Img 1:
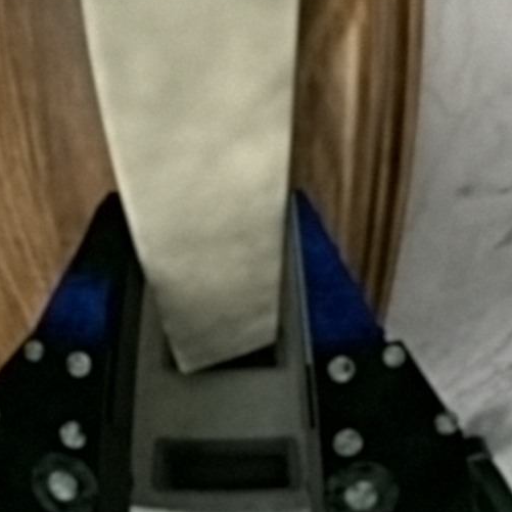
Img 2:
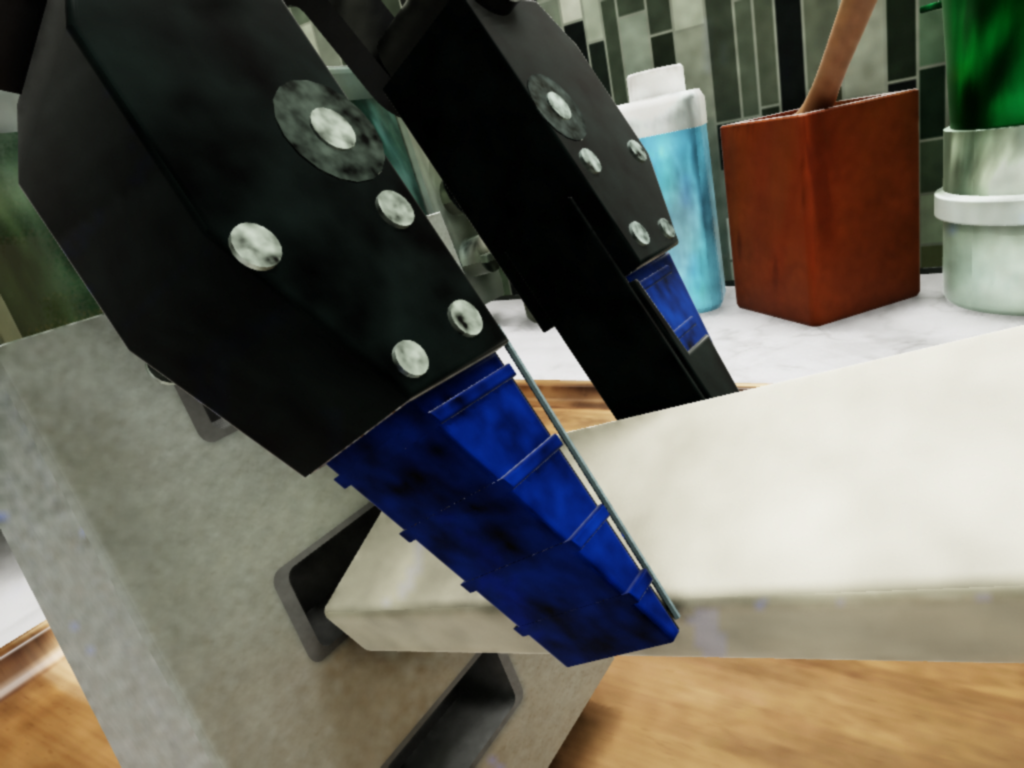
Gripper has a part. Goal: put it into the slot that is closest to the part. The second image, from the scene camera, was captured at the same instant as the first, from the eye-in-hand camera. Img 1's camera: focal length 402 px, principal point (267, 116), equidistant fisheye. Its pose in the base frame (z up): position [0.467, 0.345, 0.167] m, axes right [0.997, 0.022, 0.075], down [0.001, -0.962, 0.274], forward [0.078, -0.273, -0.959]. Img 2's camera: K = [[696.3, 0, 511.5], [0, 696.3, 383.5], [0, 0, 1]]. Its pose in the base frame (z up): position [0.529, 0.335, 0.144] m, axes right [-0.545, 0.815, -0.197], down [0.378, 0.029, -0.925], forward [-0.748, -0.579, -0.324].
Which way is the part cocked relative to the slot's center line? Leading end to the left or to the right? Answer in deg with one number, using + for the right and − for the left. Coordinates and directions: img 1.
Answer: 0
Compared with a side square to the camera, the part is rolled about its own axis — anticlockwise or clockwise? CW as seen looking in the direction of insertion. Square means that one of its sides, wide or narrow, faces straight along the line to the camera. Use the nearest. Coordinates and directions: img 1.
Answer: Anticlockwise
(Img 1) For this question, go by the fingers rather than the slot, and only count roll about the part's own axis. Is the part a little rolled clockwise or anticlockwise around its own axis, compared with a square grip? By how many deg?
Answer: Anticlockwise, 22 degrees
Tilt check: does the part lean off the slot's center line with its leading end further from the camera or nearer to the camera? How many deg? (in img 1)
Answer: Further, 4 degrees
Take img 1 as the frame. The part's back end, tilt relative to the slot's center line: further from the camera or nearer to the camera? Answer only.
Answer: Nearer
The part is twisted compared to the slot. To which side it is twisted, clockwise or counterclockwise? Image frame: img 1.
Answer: Counterclockwise
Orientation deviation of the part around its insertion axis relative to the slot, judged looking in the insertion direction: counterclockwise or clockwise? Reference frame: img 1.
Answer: counterclockwise
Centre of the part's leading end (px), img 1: (223, 344)
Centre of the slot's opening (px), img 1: (224, 349)
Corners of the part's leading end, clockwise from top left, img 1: (171, 343), (261, 313), (277, 342), (182, 375)
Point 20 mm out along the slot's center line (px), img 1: (218, 314)
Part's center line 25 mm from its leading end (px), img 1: (217, 302)
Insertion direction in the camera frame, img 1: [-0.01, 0.89, 0.46]
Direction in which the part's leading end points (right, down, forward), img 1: [-0.02, 0.85, 0.52]
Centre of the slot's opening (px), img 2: (375, 553)
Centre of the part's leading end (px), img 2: (386, 554)
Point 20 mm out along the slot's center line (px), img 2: (460, 550)
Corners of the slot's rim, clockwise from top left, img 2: (285, 572), (419, 472), (447, 537), (323, 651)
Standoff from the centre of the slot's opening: 0.3 cm
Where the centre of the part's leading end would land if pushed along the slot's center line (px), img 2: (375, 554)
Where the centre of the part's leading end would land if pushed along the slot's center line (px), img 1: (224, 348)
